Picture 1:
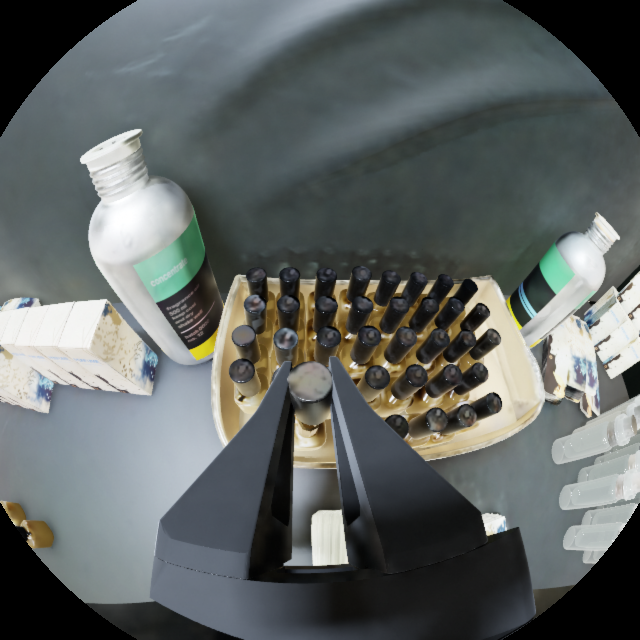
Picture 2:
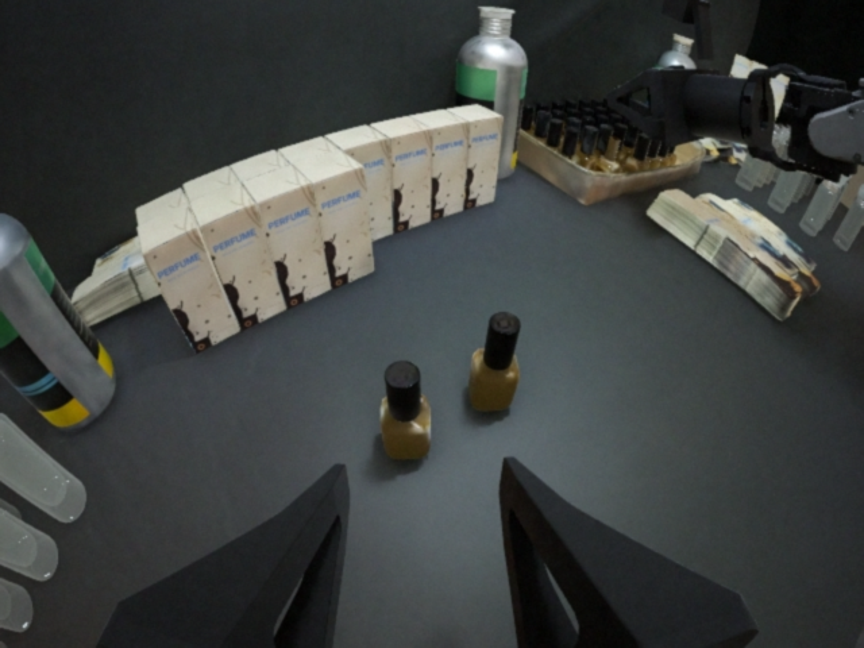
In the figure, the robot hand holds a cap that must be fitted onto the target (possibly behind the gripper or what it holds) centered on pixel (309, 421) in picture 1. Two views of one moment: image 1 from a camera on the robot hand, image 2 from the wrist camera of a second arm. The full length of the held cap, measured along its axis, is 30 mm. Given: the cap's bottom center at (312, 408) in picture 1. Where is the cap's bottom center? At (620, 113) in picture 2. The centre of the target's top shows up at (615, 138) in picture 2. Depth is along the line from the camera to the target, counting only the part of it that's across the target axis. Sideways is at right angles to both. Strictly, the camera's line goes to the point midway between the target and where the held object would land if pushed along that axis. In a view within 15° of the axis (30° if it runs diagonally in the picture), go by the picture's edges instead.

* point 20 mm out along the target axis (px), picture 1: (311, 413)
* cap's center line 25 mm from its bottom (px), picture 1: (310, 385)
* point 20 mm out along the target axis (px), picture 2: (619, 121)
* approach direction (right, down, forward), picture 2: [-0.02, 0.67, 0.74]
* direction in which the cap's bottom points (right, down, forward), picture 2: [0.10, 0.70, 0.71]
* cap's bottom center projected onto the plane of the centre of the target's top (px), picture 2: (615, 138)
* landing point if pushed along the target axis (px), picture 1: (309, 420)
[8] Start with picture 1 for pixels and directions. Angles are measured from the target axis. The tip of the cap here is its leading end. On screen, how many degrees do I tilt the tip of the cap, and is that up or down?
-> 5°, up
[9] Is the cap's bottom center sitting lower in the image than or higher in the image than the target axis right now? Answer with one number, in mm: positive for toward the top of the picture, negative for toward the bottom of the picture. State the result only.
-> 0
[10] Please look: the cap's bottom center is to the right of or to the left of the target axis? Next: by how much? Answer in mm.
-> 0 mm
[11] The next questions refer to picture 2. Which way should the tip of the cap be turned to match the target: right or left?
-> Left
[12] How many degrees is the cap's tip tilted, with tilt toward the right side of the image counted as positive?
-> 7°
